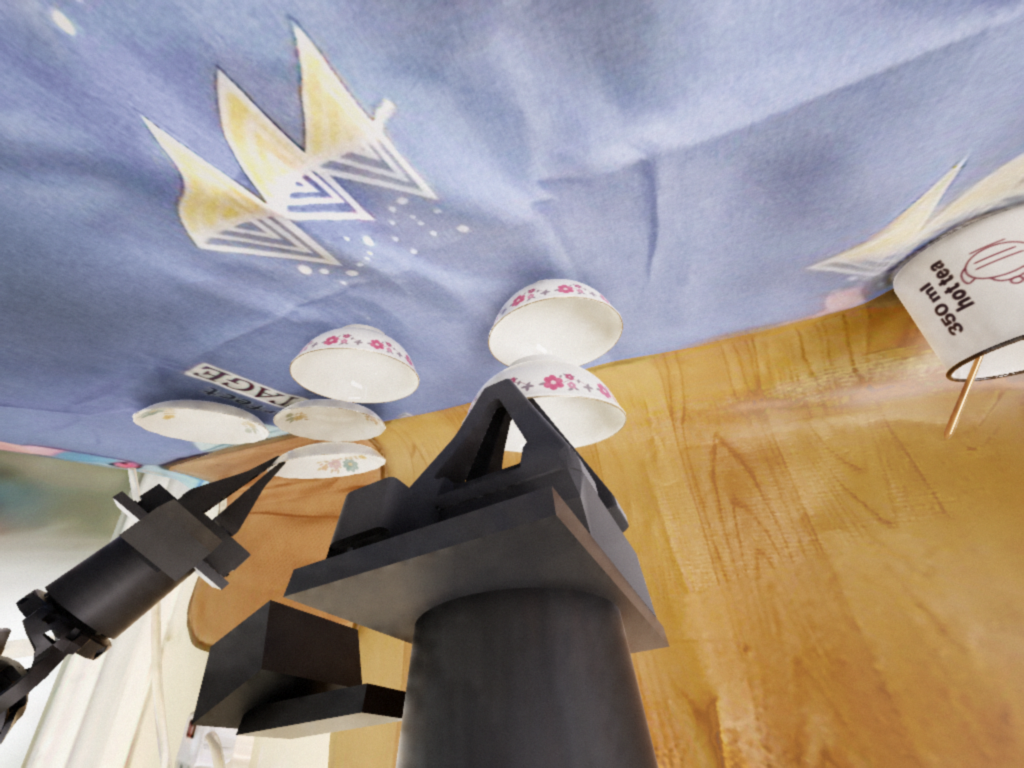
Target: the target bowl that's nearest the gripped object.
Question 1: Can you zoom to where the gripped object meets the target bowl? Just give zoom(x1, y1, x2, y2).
zoom(370, 190, 660, 480)
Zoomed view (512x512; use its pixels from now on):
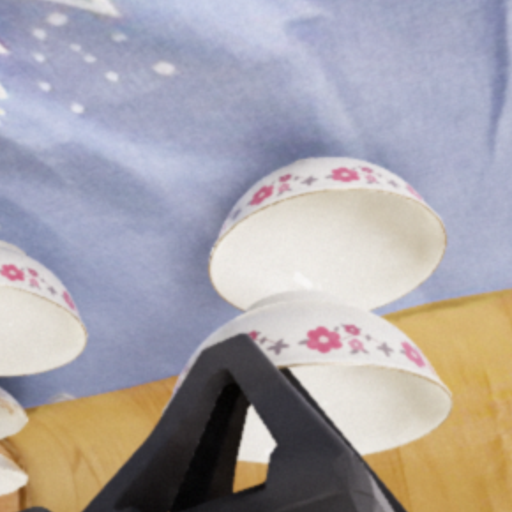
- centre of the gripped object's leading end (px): [297, 318]
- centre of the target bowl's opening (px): [326, 265]
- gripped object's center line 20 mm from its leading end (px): [301, 371]
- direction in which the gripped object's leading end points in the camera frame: [-0.03, -0.89, 0.45]
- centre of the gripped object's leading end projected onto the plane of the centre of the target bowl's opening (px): [288, 246]
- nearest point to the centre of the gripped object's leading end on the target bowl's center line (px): [336, 334]
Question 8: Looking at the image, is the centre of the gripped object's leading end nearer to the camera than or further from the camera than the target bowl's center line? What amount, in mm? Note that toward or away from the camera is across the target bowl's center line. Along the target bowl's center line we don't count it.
nearer, 16.7 mm
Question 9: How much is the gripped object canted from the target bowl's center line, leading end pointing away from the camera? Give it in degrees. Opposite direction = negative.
+1
